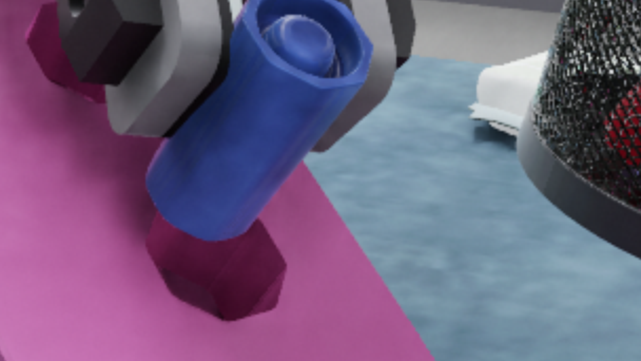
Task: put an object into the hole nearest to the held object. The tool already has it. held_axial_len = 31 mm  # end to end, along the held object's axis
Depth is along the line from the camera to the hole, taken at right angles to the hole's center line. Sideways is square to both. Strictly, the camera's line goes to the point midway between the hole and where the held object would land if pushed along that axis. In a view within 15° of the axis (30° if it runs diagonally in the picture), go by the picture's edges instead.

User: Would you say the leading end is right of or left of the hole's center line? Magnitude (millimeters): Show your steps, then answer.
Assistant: Leading end at (200, 192), hole at (217, 255)
Gap along the axis ≈ 9.8 mm
Pushed straight in, it lands at (172, 235)
Its miss has a component of 48.5 px left
Scale that way ≈ 7.43 px/mm
Offset = 48.5 / 7.43 = 6.5 mm
=> left, 6.5 mm
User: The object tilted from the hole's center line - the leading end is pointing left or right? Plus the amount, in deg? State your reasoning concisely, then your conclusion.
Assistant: Leading end at (200, 192)
30 mm back along its center line: (305, 38)
If it were straight, that would be at (302, 36)
The difference has a component of 4.1 px right
At about 8.9 px/mm, that's 4.1 / 8.9 = 0.5 mm
Its back end leans asin(0.5 / 30) = 1° that way, so its leading end points left
=> left, 1°
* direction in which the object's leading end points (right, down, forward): [-0.33, 0.57, 0.75]
